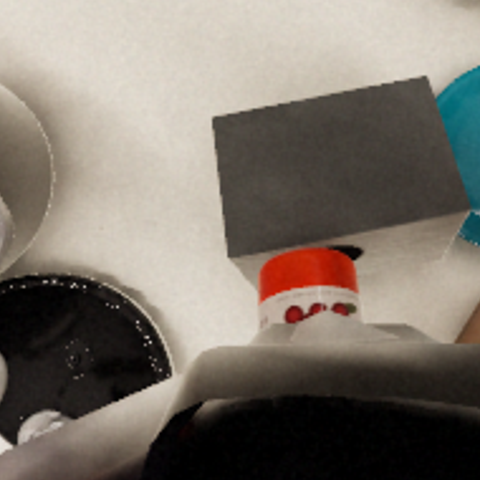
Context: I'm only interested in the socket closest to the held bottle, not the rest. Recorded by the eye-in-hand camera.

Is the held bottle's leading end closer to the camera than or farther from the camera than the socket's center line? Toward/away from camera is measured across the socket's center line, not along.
closer
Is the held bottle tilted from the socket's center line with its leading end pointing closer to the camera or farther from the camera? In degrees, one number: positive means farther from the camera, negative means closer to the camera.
+9.6
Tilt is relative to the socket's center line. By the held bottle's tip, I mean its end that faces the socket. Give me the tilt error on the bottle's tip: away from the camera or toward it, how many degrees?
Away from the camera, 9.6°
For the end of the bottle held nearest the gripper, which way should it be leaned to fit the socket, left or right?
right
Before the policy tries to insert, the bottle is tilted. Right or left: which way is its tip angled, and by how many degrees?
Right, 4.2 degrees
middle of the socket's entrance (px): x=318, y=260
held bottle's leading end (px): x=306, y=265
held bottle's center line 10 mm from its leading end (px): x=308, y=293
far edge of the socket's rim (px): x=320, y=271
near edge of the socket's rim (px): x=316, y=248
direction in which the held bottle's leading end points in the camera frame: [-0.10, -0.82, 0.57]
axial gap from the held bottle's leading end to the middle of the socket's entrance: 6 mm
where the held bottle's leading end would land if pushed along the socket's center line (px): x=303, y=249
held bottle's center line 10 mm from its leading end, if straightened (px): x=311, y=294
